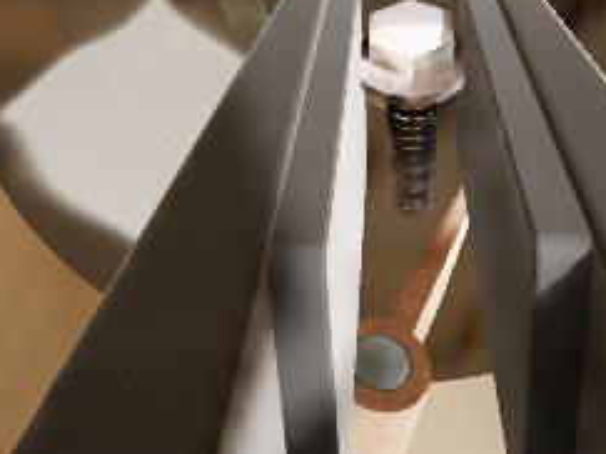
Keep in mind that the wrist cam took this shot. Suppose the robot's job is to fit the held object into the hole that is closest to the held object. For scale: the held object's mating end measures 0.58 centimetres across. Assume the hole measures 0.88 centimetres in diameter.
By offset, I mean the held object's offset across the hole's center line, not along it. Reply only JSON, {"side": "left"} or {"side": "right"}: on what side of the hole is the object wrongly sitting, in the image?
{"side": "left"}
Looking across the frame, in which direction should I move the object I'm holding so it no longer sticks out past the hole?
To the right.
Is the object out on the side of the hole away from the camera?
No
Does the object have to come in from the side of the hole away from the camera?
No
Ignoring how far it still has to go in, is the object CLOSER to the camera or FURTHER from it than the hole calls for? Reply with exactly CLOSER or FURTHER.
CLOSER
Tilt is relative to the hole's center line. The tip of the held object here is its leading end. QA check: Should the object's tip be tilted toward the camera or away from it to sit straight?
The tip should be tilted 16° toward the camera.
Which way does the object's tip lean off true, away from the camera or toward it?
Away
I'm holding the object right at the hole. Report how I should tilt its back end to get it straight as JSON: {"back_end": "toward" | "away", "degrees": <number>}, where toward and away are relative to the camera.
{"back_end": "away", "degrees": 16}
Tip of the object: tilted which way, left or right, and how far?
11° to the right
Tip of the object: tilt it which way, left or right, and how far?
11° to the left
